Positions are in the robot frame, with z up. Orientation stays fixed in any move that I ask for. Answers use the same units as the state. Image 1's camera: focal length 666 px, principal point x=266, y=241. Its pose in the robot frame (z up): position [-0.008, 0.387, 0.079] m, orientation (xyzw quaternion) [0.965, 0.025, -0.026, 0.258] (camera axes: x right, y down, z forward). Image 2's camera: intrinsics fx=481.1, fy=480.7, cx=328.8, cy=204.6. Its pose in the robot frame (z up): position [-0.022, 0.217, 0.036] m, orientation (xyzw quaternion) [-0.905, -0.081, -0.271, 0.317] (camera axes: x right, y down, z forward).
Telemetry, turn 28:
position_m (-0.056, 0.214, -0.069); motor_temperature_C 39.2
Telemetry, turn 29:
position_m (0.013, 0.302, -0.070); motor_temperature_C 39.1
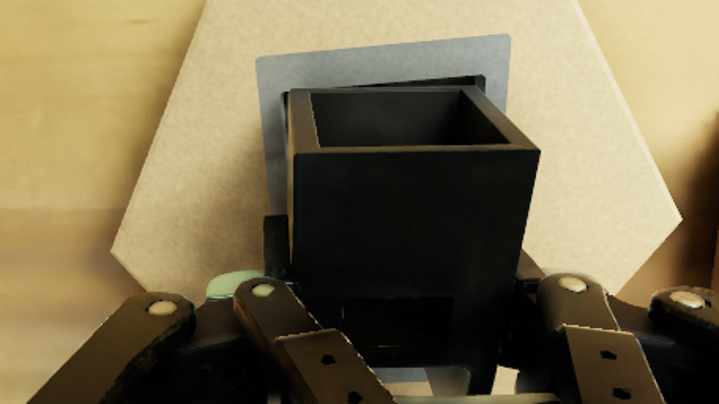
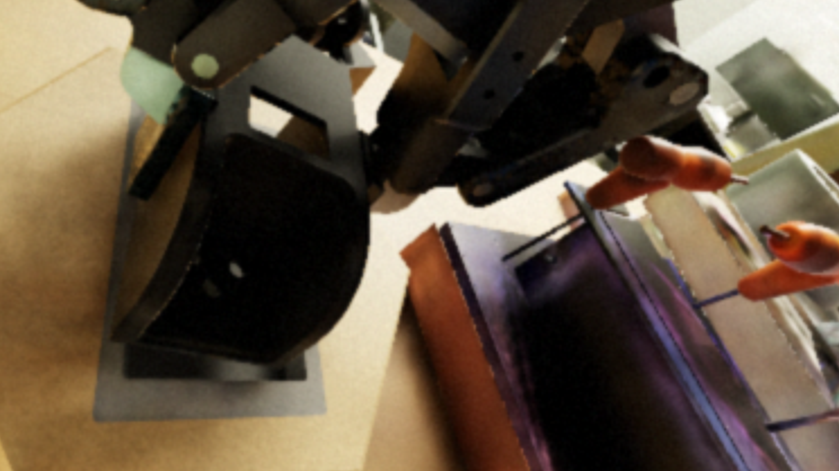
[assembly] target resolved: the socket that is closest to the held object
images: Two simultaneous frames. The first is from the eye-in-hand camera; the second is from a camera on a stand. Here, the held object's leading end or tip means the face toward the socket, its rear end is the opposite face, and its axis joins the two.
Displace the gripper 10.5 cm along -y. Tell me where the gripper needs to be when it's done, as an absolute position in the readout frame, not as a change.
(0.013, 0.197, -0.070)
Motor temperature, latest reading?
39.1 C
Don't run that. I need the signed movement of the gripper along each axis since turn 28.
(0.069, 0.088, -0.001)
